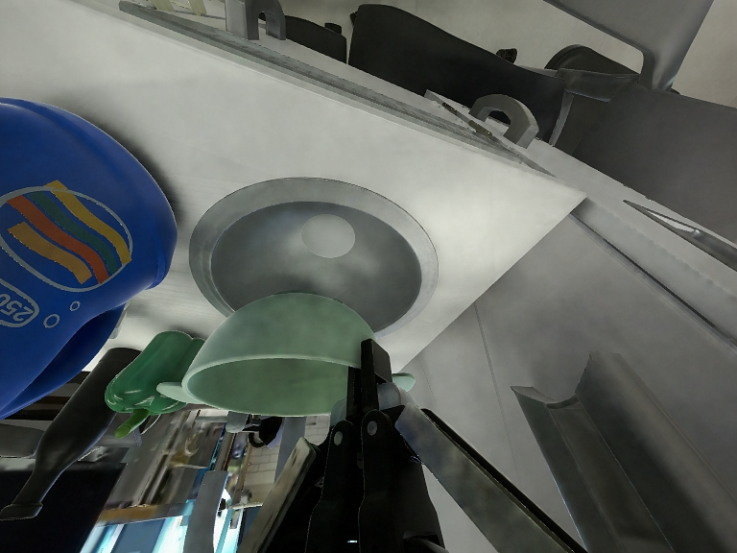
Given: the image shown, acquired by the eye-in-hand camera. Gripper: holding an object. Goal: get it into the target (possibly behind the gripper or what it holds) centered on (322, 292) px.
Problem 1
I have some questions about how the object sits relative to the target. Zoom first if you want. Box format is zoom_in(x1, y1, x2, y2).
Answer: zoom_in(60, 40, 510, 490)
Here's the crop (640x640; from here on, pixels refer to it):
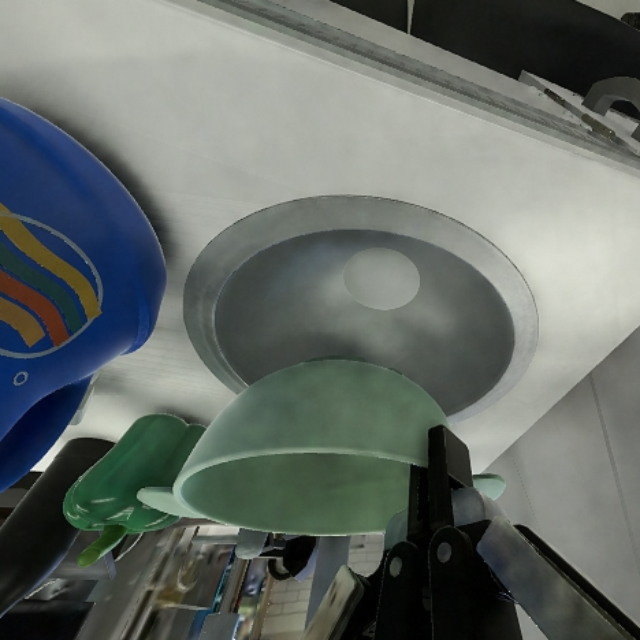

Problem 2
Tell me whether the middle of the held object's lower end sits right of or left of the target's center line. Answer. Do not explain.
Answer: left

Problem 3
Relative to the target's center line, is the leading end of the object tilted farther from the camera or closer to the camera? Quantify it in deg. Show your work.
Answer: Leading end at (350, 395)
50 mm back along its center line: (335, 489)
If it were straight, that would be at (335, 489)
The difference has a component of 0.6 px farther from the camera
At about 0.74 px/mm, that's 0.6 / 0.74 = 0.8 mm
Its tail end leans asin(0.8 / 50) = 1° that way, so its leading end points closer to the camera
So: 1° closer

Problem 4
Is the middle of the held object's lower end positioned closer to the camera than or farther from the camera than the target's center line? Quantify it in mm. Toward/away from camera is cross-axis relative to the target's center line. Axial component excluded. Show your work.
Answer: Leading end at (350, 395), target at (373, 359)
Gap along the axis ≈ 2.6 mm
Pushed straight in, it lands at (351, 391)
Its miss has a component of 33.5 px farther from the camera
Scale that way ≈ 1.1 px/mm
Offset = 33.5 / 1.1 = 30.5 mm
So: 30.5 mm farther

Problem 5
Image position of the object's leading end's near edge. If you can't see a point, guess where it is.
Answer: (354, 354)

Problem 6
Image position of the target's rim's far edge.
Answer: (361, 426)

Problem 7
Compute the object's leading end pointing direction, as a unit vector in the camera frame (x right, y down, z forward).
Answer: [-0.05, -0.74, 0.67]
